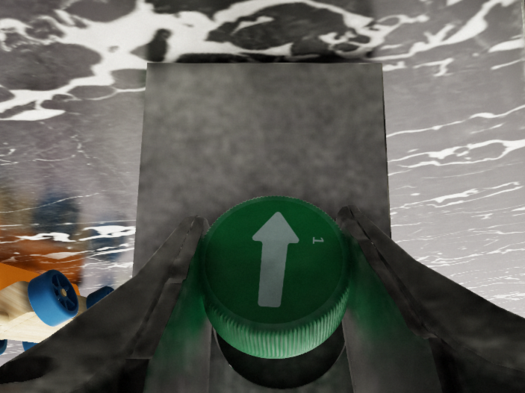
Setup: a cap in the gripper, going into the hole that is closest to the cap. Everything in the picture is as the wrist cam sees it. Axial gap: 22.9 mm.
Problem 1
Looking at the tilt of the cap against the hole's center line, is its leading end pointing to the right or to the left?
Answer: right
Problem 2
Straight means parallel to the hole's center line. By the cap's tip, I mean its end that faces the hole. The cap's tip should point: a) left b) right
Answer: a
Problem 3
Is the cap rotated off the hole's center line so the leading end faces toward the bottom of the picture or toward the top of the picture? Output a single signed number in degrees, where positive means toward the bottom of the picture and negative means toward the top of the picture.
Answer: +15.2
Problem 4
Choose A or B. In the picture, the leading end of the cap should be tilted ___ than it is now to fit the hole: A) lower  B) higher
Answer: B
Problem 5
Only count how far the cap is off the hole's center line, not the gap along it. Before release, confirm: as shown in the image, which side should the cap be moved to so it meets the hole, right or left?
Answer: Right
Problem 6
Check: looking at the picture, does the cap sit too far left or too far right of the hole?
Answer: Too far left
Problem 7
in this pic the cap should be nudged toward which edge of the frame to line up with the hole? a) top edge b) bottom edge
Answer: b
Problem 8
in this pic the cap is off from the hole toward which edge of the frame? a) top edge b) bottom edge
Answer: a
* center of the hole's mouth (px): (281, 316)
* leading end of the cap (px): (275, 287)
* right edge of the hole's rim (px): (350, 316)
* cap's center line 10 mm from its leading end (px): (274, 265)
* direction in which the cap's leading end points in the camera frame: [0.02, 0.56, 0.83]
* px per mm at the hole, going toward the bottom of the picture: 4.3
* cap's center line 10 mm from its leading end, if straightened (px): (275, 278)
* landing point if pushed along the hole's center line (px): (276, 303)
